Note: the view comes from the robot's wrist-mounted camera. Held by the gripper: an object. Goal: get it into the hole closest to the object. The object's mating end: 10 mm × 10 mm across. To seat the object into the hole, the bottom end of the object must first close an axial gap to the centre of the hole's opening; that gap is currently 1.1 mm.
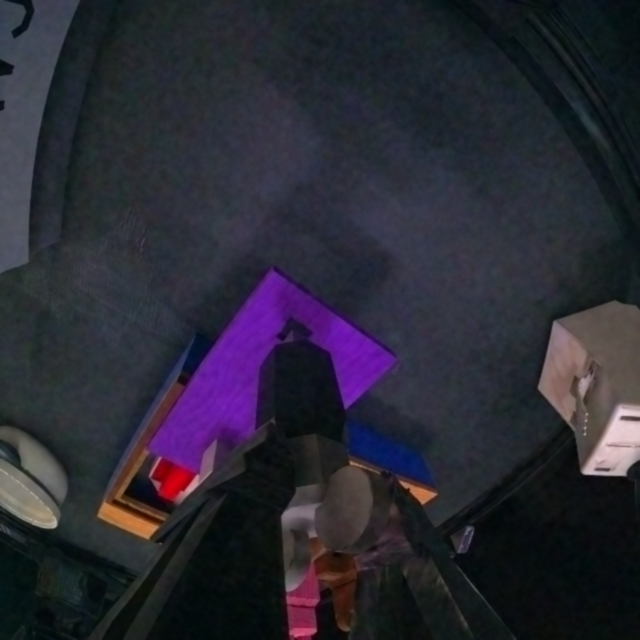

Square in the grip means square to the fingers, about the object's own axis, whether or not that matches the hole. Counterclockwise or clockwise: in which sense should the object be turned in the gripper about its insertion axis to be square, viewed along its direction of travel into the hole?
Clockwise
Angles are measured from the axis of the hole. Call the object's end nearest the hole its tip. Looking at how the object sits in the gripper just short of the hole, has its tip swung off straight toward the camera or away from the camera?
Its tip has swung 2° away from the camera.
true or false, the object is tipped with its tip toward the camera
false
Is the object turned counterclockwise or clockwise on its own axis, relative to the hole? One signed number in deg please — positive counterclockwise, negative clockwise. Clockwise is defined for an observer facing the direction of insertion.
4
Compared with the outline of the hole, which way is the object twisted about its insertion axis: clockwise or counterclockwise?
It's twisted counterclockwise.
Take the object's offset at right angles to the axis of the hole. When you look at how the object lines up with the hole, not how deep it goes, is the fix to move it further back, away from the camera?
No
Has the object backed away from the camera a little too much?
Yes
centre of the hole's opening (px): (294, 334)
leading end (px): (295, 339)
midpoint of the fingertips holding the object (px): (330, 448)
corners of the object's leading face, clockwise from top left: (292, 328), (308, 336), (297, 350), (282, 342)
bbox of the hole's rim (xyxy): [275, 317, 313, 350]
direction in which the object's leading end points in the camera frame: [-0.11, -0.43, 0.90]
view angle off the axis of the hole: 30 degrees
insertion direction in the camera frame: [-0.11, -0.46, 0.88]
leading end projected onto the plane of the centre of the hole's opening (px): (295, 338)
